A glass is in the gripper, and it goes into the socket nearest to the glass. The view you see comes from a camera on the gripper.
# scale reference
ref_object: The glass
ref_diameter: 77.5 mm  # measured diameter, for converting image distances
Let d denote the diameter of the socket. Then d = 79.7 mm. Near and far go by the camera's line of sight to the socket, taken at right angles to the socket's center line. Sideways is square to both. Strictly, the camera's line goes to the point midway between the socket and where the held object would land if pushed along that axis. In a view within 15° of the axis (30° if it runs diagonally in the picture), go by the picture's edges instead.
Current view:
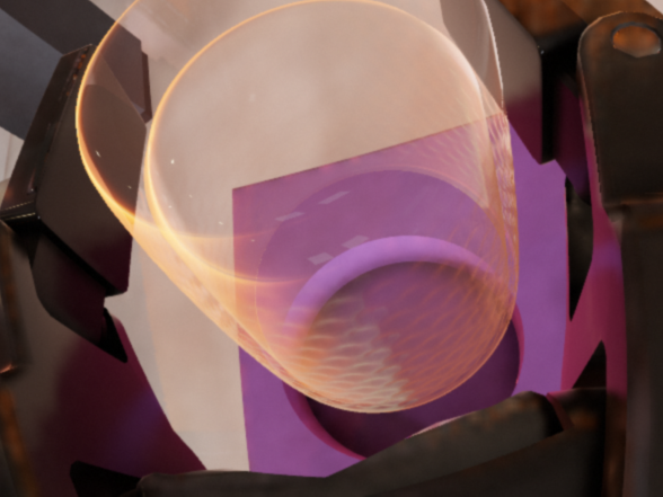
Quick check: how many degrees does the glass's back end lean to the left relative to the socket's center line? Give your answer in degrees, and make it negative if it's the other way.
-1

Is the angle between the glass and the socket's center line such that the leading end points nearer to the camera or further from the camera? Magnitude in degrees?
1° further

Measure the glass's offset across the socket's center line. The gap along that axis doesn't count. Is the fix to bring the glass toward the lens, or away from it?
Toward the lens, 11.8 mm.

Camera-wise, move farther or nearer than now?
Nearer
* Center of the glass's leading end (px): [377, 278]
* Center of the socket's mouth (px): [397, 344]
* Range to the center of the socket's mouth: 16.6 cm
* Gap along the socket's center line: 28.0 mm
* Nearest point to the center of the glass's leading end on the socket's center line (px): [381, 320]
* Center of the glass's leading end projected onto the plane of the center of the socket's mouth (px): [393, 307]
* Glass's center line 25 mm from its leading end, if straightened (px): [358, 241]
